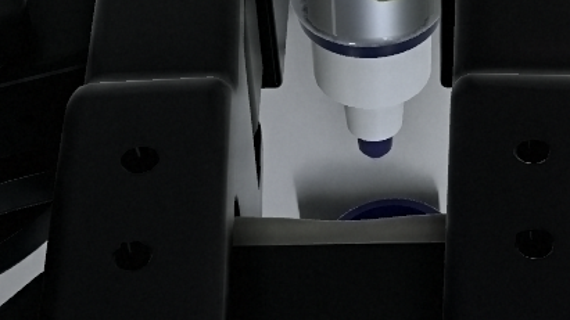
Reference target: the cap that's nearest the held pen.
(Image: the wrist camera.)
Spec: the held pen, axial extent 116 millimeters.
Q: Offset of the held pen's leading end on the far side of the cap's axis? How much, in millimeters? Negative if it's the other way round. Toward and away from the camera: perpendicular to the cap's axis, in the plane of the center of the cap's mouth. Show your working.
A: Leading end at (376, 161), cap at (388, 246)
Gap along the axis ≈ 17.0 mm
Pushed straight in, it lands at (388, 248)
Its miss has a component of 2.4 px closer to the camera
Scale that way ≈ 5.46 px/mm
Offset = 2.4 / 5.46 = 0.4 mm
Answer: -0.4
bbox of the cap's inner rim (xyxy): [332, 205, 444, 289]
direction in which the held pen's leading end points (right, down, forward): [-0.02, 0.75, 0.66]
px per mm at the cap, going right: 7.3
